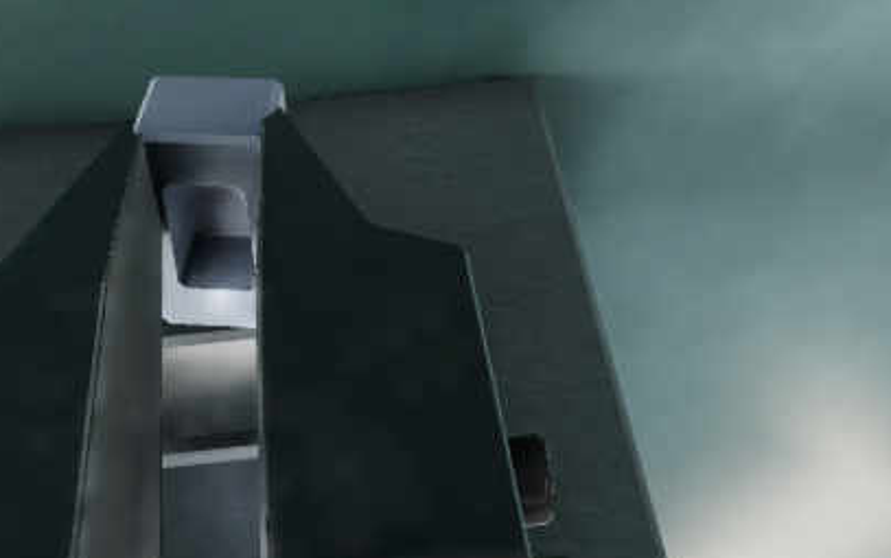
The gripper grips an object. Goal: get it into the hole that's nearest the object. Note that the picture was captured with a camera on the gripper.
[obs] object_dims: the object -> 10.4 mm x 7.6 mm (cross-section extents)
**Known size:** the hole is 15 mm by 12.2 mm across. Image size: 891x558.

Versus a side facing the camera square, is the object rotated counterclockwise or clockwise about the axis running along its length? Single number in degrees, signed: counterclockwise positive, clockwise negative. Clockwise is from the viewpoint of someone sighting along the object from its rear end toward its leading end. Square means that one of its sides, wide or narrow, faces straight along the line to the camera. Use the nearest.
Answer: -17

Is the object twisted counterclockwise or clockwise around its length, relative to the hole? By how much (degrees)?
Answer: clockwise, 12°

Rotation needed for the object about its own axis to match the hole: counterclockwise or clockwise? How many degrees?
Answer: counterclockwise, 12°

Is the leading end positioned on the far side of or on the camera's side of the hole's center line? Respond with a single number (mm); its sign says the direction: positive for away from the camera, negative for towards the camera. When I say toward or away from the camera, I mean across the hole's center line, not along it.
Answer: 1.6

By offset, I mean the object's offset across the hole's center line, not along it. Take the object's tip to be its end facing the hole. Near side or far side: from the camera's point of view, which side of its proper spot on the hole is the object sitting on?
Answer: Far side

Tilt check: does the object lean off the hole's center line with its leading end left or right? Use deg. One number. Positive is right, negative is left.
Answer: 0

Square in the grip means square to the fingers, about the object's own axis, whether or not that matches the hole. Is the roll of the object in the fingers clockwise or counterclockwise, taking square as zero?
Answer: clockwise

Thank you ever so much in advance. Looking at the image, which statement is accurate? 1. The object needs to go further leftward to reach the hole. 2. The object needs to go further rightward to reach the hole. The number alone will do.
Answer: 1

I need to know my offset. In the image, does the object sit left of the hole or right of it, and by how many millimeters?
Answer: Right of it, 2.3 mm

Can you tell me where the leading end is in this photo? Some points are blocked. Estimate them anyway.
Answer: (233, 298)

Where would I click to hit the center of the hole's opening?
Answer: (221, 393)

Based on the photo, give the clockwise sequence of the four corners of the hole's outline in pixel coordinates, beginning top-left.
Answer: (134, 351), (305, 333), (314, 438), (132, 458)

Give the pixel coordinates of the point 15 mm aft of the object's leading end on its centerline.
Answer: (212, 155)

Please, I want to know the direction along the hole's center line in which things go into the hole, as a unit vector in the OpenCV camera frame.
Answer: [0.06, 0.76, 0.65]

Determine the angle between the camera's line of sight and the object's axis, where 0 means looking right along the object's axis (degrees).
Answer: 48°

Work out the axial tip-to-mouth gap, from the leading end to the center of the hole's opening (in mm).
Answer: 9.3 mm

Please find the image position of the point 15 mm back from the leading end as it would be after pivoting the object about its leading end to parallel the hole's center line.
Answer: (212, 157)

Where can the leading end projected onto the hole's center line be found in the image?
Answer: (208, 316)

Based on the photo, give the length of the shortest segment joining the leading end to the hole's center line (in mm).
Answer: 2.8 mm
